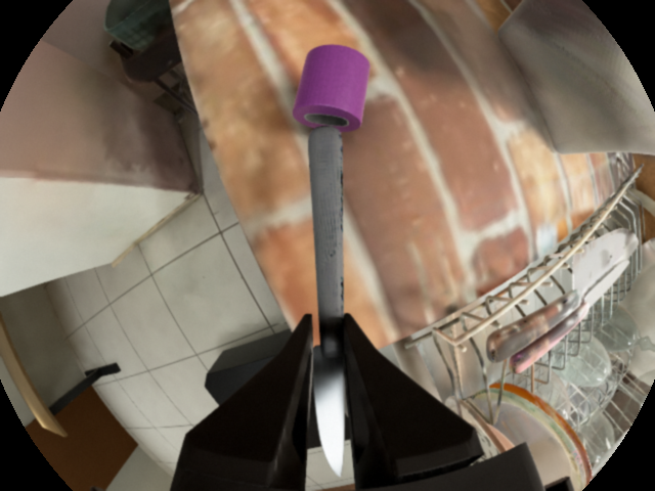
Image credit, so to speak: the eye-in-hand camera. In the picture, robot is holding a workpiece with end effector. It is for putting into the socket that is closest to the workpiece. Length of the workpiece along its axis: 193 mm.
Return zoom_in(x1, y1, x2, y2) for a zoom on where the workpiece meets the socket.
zoom_in(250, 60, 410, 220)
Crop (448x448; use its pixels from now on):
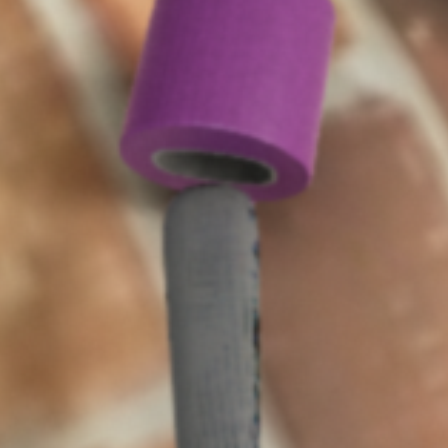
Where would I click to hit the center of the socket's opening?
(214, 167)
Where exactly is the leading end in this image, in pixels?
(209, 188)
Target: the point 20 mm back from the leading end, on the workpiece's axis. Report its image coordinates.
(212, 303)
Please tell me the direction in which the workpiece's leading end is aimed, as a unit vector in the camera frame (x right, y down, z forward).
[-0.03, -1.00, 0.00]
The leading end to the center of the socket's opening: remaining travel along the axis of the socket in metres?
0.0041 m
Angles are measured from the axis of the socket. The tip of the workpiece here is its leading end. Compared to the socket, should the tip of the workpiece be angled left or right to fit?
Right.
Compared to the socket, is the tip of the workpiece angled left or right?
Left.
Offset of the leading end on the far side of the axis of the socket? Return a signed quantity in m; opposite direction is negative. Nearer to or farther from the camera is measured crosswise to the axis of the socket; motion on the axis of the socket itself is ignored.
-0.0004
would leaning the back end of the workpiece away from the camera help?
yes
